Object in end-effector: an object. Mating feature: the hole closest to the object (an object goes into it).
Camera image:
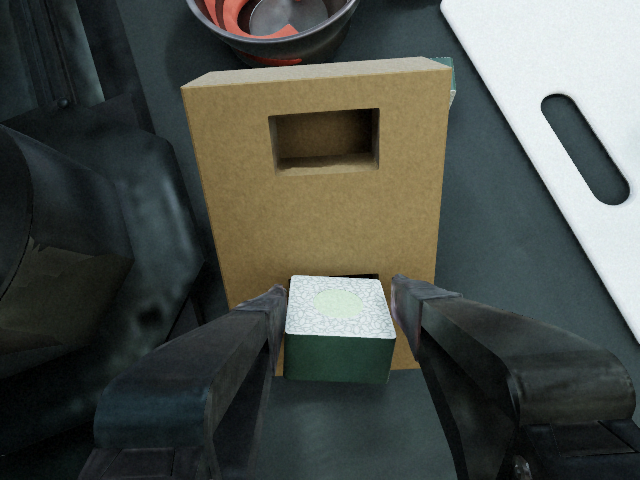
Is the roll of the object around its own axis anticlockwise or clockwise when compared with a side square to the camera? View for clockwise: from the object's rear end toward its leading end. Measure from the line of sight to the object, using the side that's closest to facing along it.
clockwise
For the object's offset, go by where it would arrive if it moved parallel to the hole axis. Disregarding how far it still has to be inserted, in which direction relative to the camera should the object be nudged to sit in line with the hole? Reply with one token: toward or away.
away
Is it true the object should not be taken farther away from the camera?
No
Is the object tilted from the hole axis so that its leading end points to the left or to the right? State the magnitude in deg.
0°
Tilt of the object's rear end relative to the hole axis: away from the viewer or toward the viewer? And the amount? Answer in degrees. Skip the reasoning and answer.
3° toward
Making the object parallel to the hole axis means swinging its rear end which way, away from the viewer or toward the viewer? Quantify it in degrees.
3° away
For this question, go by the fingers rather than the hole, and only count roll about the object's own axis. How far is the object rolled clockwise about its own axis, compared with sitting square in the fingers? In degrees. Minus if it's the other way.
7
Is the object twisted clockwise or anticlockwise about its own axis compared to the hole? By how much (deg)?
8° clockwise
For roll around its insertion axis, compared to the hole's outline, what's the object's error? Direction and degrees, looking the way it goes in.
Clockwise 8°
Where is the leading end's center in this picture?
(333, 297)
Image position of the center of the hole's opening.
(334, 297)
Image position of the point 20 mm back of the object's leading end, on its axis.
(335, 328)
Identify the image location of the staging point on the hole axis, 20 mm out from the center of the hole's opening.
(336, 328)
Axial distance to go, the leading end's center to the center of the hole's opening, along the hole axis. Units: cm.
0.25 cm
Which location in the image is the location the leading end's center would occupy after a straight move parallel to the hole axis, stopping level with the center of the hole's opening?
(333, 294)
